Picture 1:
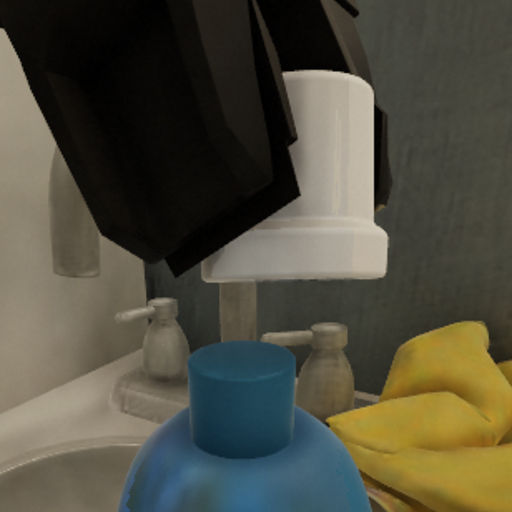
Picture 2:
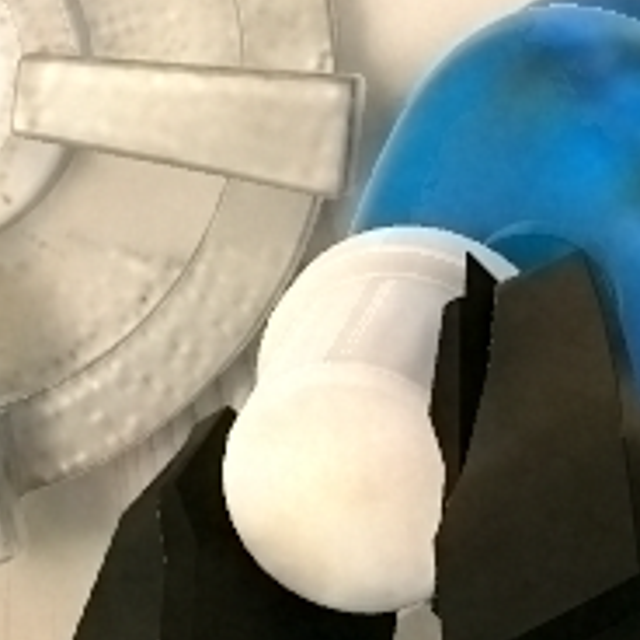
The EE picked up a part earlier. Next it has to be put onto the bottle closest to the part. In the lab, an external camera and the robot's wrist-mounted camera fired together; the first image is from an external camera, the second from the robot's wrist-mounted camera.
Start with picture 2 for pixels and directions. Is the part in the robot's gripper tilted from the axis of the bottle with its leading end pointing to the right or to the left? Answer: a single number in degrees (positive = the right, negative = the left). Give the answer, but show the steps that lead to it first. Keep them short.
Leading end at (419, 368)
20 mm back along its center line: (361, 473)
If it were straight, that would be at (387, 415)
The difference has a component of 26.6 px to the left
At about 13.33 px/mm, that's 26.6 / 13.33 = 2.0 mm
Its rear end leans asin(2.0 / 20) = 6° that way, so its leading end points to the right
Answer: +6
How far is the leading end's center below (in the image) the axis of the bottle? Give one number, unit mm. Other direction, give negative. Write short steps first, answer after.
Leading end at (419, 368), bottle at (532, 320)
Gap along the axis ≈ 9.2 mm
Pushed straight on, it lands at (432, 349)
Its miss has a component of 30.9 px toward the bottom of the picture
Scale that way ≈ 11.28 px/mm
Offset = 30.9 / 11.28 = 2.7 mm
Answer: +2.7
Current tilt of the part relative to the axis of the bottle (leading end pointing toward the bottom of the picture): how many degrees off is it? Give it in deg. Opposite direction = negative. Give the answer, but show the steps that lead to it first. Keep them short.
Leading end at (419, 368)
20 mm back along its center line: (361, 473)
If it were straight, that would be at (387, 415)
The difference has a component of 61.0 px toward the bottom of the picture
At about 13.46 px/mm, that's 61.0 / 13.46 = 4.5 mm
Its rear end leans asin(4.5 / 20) = 13° that way, so its leading end points toward the top of the picture
Answer: -13
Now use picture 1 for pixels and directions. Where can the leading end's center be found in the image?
(291, 280)
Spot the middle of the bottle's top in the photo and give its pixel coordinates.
(241, 357)
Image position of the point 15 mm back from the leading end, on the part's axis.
(293, 165)
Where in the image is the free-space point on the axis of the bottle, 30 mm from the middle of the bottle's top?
(240, 115)
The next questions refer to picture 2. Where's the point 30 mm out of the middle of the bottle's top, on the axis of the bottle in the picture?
(506, 382)
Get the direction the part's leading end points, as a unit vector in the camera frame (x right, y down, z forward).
[0.20, -0.25, 0.95]
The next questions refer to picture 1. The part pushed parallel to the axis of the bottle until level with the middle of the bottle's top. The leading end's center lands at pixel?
(288, 342)
